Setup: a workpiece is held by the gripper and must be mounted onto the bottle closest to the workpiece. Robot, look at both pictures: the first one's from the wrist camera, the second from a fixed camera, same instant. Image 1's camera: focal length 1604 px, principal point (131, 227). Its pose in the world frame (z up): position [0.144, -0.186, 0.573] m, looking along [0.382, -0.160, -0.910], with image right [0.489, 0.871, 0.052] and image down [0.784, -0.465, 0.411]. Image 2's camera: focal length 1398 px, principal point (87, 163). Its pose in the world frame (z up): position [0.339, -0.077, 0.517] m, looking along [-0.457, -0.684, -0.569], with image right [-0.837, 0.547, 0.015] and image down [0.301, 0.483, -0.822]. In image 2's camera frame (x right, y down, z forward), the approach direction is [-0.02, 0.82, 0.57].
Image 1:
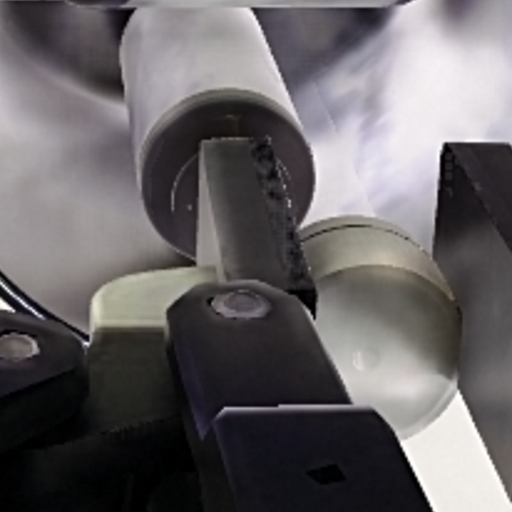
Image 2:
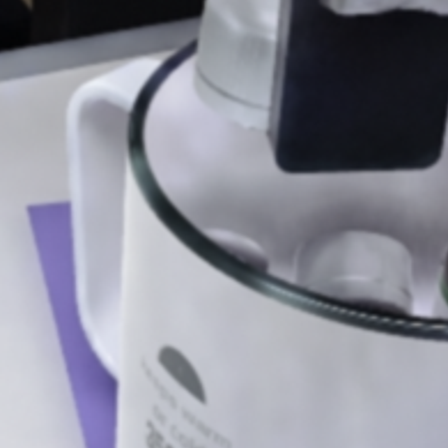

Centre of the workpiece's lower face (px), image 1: (345, 307)
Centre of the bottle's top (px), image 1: (236, 212)
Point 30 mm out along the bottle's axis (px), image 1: (265, 319)
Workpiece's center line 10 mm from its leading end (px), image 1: (361, 345)
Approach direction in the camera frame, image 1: [-0.05, -0.41, 0.91]
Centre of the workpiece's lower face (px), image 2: (271, 91)
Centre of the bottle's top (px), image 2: (215, 261)
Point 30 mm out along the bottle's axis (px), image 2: (230, 94)
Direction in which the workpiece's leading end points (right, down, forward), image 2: [-0.08, 0.83, 0.56]
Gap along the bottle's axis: 35.3 mm
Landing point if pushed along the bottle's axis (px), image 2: (250, 293)
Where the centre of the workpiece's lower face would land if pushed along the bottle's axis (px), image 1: (298, 182)

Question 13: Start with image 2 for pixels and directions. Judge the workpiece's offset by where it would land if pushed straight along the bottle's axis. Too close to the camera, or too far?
Too close.

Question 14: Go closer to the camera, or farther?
Farther.

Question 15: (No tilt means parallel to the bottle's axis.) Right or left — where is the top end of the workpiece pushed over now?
It is pushed over to the right.

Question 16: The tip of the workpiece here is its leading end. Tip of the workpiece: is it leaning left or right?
Left.

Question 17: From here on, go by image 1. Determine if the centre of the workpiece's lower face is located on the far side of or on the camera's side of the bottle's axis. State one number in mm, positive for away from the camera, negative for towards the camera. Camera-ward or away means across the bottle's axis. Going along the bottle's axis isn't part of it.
-1.3

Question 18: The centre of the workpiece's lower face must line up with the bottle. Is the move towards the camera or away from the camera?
Away
